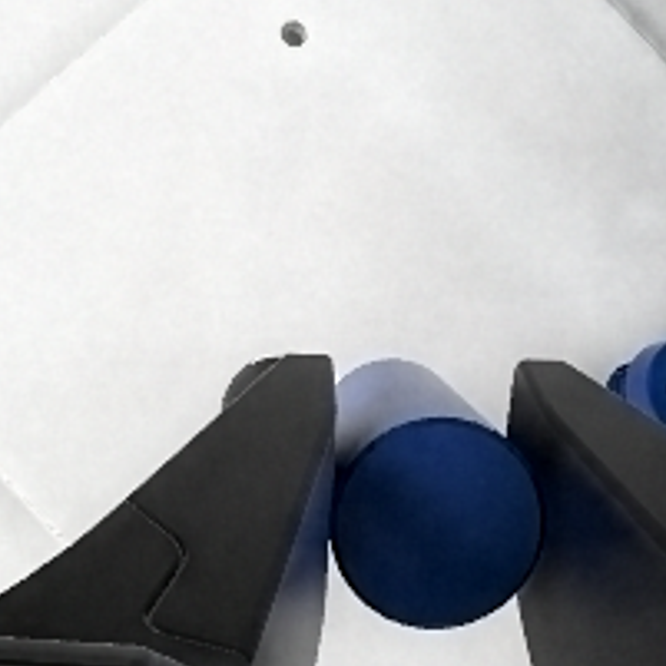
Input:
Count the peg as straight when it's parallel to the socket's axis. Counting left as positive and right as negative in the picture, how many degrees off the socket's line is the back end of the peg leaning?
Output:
7.4°

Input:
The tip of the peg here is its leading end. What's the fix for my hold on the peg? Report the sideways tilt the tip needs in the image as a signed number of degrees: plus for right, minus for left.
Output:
-7.4°

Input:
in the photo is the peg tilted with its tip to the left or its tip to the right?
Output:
right

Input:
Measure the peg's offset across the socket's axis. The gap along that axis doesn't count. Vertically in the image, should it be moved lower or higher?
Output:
Higher

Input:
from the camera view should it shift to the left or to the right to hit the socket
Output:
to the left

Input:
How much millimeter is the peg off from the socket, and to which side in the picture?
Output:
8 mm to the right

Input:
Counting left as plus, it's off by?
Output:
-8 mm

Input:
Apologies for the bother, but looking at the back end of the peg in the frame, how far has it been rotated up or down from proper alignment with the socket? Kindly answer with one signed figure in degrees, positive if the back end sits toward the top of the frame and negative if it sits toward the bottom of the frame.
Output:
-9.4°

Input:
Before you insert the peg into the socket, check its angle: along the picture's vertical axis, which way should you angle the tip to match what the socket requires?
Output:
Down
